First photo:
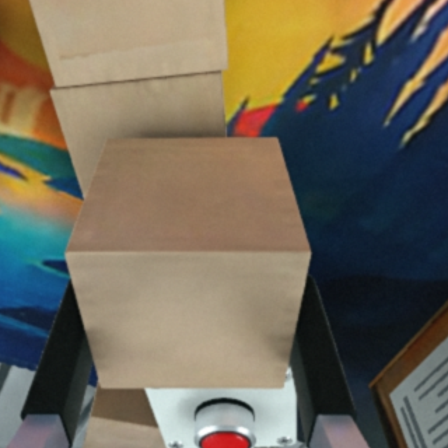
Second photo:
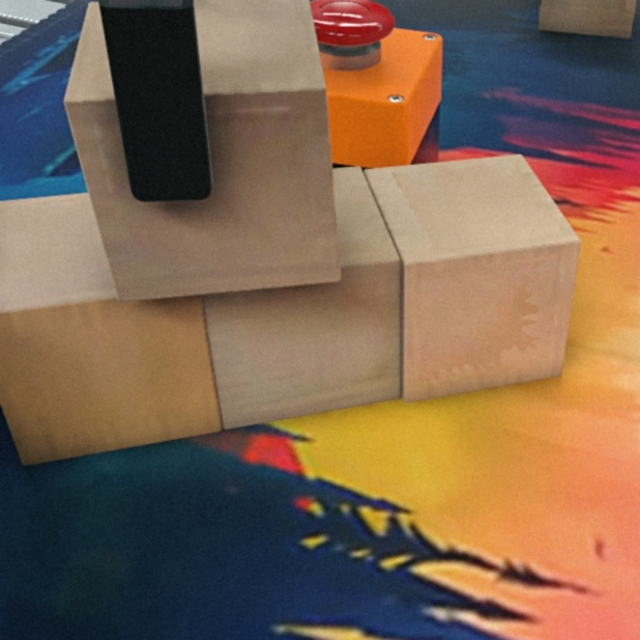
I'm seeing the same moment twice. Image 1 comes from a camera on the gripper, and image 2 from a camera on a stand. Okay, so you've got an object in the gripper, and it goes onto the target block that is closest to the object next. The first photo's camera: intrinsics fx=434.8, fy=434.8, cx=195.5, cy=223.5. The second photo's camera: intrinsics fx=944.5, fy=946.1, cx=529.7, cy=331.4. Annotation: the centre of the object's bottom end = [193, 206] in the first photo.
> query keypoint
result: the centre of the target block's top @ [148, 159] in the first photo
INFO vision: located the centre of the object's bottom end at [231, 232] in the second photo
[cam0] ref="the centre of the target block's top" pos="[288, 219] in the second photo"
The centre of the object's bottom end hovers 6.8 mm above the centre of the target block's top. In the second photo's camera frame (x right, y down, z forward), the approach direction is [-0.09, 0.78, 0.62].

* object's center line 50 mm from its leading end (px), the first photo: [190, 307]
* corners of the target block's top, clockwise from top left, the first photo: [47, 89], [221, 71], [233, 216], [92, 227]
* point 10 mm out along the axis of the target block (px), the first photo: [145, 172]
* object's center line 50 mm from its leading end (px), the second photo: [205, 73]
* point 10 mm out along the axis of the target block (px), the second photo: [285, 191]
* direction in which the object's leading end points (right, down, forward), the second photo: [-0.07, 0.76, 0.64]
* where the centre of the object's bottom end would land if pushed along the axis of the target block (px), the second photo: [233, 251]
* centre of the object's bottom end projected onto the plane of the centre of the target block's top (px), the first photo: [193, 196]
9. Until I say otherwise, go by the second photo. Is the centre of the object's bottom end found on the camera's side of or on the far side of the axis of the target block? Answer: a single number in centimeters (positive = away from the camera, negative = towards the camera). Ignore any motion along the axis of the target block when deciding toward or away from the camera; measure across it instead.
-1.6
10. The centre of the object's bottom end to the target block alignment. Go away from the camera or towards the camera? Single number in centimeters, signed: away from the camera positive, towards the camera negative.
1.6
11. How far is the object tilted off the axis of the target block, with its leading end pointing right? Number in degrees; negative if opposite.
1
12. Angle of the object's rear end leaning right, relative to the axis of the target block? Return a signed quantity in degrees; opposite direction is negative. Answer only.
-1
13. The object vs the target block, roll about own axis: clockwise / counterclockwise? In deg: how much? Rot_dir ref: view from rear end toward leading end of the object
clockwise, 6°
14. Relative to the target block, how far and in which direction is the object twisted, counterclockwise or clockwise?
It's twisted 6° clockwise.
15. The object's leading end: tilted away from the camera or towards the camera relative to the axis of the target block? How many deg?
away, 1°
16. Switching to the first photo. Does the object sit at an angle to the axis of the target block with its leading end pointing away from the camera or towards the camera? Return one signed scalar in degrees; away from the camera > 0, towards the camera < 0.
-1
